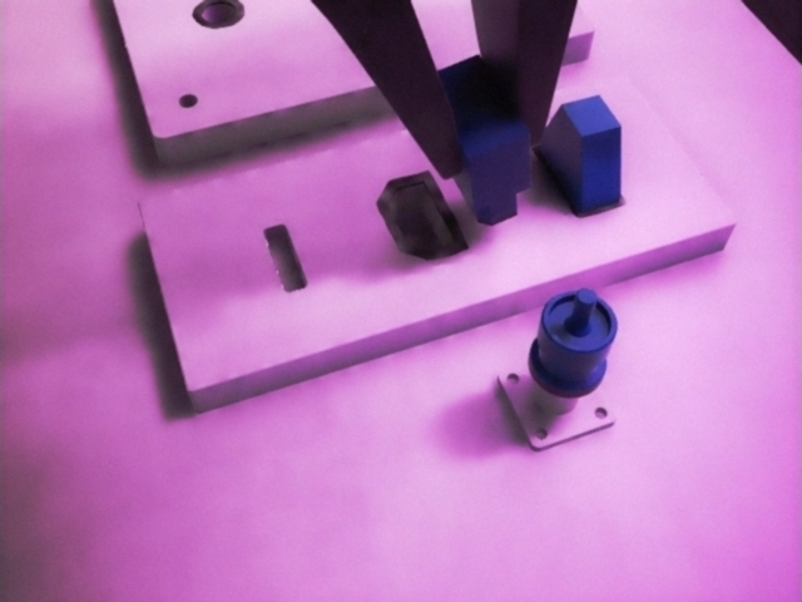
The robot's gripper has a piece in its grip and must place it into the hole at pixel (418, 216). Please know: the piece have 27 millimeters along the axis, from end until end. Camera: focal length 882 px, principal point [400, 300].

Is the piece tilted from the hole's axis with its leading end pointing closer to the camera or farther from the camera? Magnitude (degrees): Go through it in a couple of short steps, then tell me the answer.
If it were straight, the piece would be seen about 42° from end-on
It's seen about 36° from end-on
Its tail end leans 42 - 36 = 6° closer to the camera, so its leading end points farther from the camera
Final answer: farther, 6°
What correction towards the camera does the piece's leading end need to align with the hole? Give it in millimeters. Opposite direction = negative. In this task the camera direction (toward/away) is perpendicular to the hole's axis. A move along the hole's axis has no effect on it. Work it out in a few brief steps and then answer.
Leading end at [482, 192], hole at [418, 216]
Gap along the axis ≈ 5.7 mm
Pushed straight in, it lands at [480, 210]
Its miss has a component of 10.1 px farther from the camera
Scale that way ≈ 3.65 px/mm
Offset = 10.1 / 3.65 = 2.8 mm
Final answer: +2.8
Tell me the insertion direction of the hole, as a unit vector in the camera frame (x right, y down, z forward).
[0.00, 0.57, 0.82]
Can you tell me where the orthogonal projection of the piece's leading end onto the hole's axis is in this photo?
[418, 198]
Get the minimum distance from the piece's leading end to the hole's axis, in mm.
13.1 mm
